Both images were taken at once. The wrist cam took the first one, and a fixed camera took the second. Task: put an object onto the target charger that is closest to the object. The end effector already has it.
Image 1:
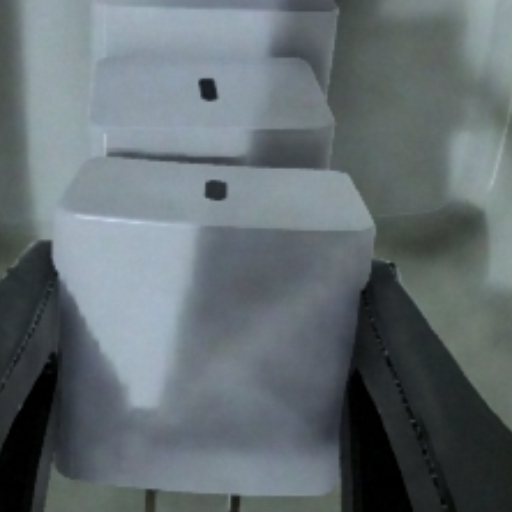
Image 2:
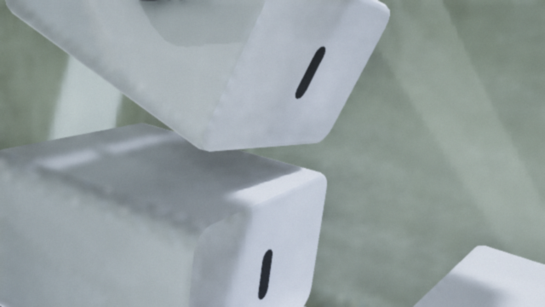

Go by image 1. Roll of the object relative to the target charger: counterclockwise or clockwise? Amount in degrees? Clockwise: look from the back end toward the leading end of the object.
1° clockwise
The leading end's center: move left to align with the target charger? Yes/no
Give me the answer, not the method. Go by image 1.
No
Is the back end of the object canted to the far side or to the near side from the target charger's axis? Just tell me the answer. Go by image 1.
Near side
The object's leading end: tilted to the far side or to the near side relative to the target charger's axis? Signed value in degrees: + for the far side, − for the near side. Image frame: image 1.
+18
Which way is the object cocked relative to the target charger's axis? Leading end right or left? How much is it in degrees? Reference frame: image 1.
4° right
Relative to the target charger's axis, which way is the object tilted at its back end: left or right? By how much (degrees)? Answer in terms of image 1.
4° left
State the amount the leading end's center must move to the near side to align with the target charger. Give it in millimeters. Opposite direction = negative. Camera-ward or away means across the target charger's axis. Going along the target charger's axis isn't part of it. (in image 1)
+0.4
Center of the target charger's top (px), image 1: (208, 234)
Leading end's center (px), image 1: (208, 288)
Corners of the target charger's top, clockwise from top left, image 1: (91, 127), (334, 126), (305, 315), (99, 319)
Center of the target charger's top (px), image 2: (166, 161)
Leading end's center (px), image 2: (174, 82)
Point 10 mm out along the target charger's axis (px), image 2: (171, 102)
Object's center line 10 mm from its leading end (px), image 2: (198, 27)
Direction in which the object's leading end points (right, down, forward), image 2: [-0.43, 0.85, 0.29]
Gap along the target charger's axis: 13.1 mm
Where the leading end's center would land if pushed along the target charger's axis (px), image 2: (167, 159)
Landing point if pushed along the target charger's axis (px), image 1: (202, 236)
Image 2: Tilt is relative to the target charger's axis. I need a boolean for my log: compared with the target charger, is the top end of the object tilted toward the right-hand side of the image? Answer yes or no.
yes
